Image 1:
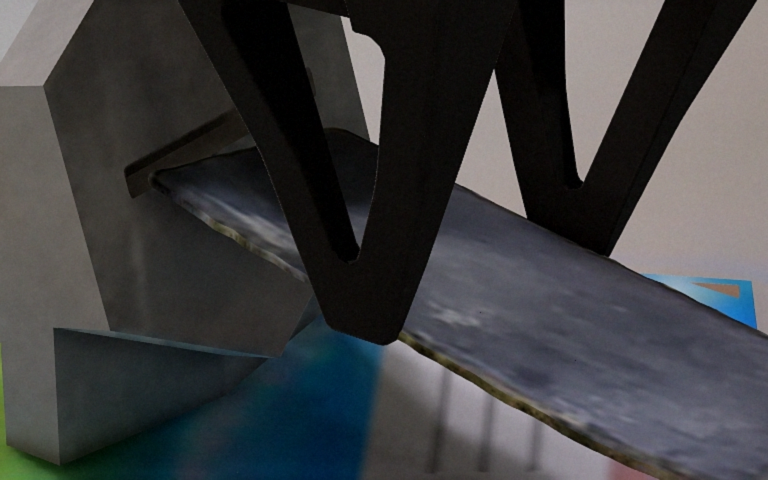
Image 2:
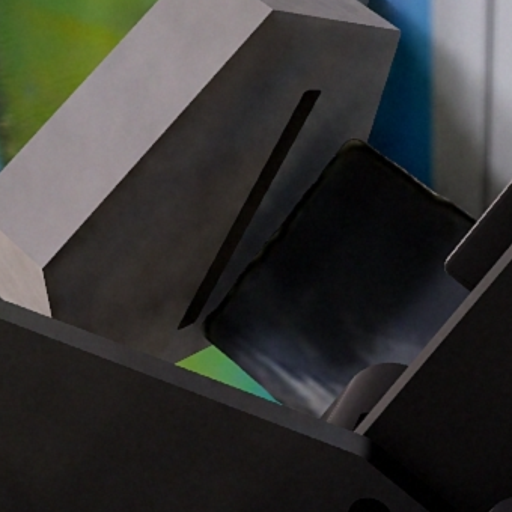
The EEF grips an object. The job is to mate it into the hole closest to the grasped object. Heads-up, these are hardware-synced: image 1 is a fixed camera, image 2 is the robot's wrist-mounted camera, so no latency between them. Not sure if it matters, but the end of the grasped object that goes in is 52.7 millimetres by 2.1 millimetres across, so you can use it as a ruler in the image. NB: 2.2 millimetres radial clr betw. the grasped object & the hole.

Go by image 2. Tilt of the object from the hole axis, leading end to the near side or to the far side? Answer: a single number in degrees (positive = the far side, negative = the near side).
-21
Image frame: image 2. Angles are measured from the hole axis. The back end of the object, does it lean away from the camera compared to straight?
Yes
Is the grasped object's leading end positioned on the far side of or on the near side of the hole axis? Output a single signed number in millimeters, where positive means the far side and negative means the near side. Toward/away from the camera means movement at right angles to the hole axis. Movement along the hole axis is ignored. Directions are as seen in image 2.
4
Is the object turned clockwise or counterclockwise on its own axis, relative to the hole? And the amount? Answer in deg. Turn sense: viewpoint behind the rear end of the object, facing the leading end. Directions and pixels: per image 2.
Clockwise, 9 degrees
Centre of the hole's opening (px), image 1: (223, 130)
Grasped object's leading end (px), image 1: (239, 151)
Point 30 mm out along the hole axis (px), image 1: (342, 129)
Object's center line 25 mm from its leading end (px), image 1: (332, 200)
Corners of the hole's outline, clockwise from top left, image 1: (122, 167), (309, 65), (317, 96), (131, 200)
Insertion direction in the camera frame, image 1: [-0.77, -0.02, 0.63]
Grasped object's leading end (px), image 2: (268, 235)
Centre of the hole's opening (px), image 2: (245, 217)
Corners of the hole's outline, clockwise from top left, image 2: (305, 89), (323, 89), (194, 322), (175, 331)
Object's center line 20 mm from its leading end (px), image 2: (349, 295)
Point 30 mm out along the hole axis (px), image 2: (364, 314)
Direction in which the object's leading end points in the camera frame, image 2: [-0.79, -0.60, -0.12]
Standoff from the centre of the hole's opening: 4 mm
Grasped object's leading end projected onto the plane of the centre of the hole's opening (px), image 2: (251, 221)
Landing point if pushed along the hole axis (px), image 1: (222, 151)
